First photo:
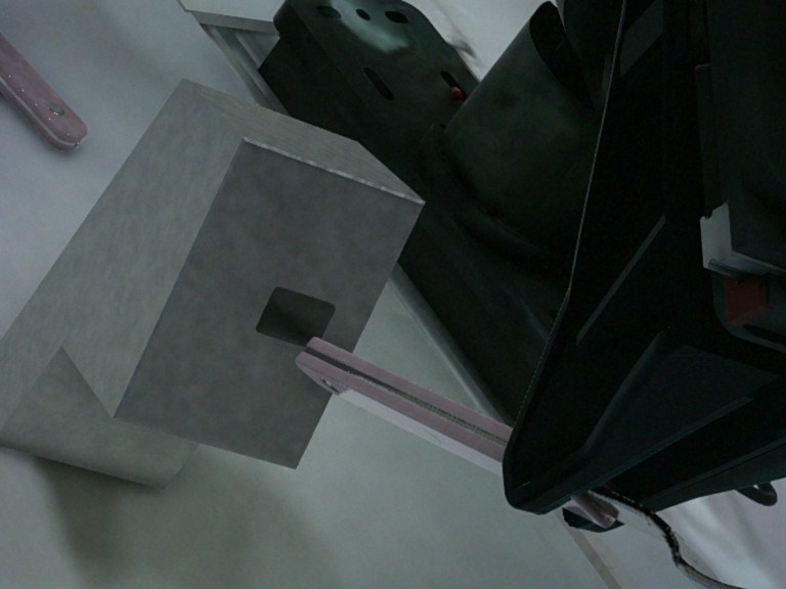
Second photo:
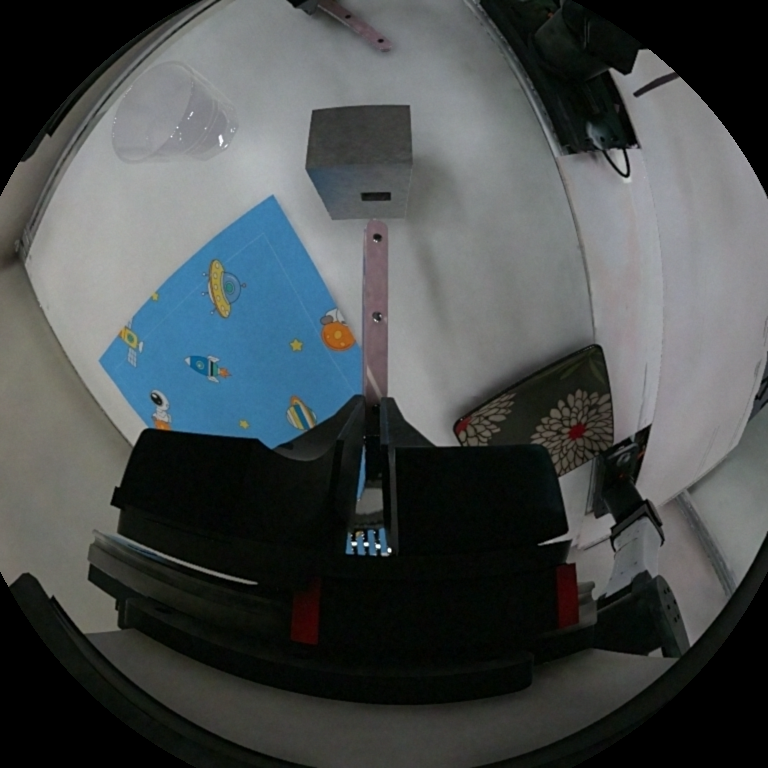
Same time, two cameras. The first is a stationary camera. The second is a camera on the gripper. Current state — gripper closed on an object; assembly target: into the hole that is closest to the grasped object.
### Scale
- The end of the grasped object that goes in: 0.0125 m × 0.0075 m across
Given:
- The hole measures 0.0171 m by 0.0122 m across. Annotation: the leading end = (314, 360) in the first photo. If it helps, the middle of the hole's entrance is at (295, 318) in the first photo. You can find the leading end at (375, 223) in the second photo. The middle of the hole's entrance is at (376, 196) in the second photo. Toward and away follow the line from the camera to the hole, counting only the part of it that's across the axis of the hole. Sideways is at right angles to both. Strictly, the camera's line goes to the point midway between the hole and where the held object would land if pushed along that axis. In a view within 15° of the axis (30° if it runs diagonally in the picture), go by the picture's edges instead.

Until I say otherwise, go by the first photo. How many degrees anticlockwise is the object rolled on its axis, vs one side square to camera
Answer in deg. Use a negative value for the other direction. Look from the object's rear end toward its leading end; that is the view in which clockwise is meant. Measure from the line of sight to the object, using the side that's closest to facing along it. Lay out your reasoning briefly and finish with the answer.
Across its leading end, its midline runs from (304, 373) to (324, 347)
Square to the camera, that would run from (307, 374) to (321, 345)
So it's rolled about 13° clockwise
So: -13
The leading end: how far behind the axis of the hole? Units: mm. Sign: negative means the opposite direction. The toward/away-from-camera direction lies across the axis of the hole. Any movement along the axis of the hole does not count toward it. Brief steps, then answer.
The first photo: leading end at (314, 360), hole at (295, 318)
The second photo: leading end at (375, 223), hole at (376, 196)
Let g be the gap along the axis, d the offset away from the first photo's camera, and s the offset to the right in the first photo
s ≈ -3.3 mm
In the first photo it looks 9.8 mm out along the axis: 0.54 g + 0.84 d = 9.8
In the second photo it looks 15.8 mm out along the axis: 0.9 g + 0.18 d - 0.41 s = 15.8
Solving: g = 15.7 mm, d = 1.5 mm
So: 1.5
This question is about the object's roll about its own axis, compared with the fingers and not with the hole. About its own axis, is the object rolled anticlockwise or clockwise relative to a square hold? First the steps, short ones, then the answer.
Across its leading end, its midline runs from (304, 373) to (324, 347)
Square in the fingers, that would run from (309, 375) to (319, 345)
So it's rolled about 23° clockwise
So: Clockwise
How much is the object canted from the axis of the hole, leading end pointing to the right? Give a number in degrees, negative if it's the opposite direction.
-11
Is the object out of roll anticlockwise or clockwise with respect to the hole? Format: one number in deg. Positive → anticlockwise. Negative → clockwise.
-21
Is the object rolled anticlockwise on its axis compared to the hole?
No
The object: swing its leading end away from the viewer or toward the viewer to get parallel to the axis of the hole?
Toward
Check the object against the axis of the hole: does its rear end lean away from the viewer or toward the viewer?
Toward
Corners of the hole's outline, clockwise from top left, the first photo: (275, 285), (337, 305), (315, 351), (253, 331)
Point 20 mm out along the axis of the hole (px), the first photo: (328, 354)
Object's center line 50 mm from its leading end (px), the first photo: (423, 413)
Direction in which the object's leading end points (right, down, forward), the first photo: [-0.48, -0.20, 0.85]
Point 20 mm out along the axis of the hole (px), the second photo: (375, 227)
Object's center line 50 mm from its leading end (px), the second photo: (375, 304)
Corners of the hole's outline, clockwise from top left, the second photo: (359, 192), (391, 192), (391, 200), (361, 201)
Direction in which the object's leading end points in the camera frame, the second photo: [0.00, -1.00, 0.04]
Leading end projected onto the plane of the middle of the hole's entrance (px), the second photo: (375, 199)
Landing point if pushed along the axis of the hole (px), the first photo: (288, 331)
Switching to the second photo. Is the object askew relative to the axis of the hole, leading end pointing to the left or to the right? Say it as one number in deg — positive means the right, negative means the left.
0
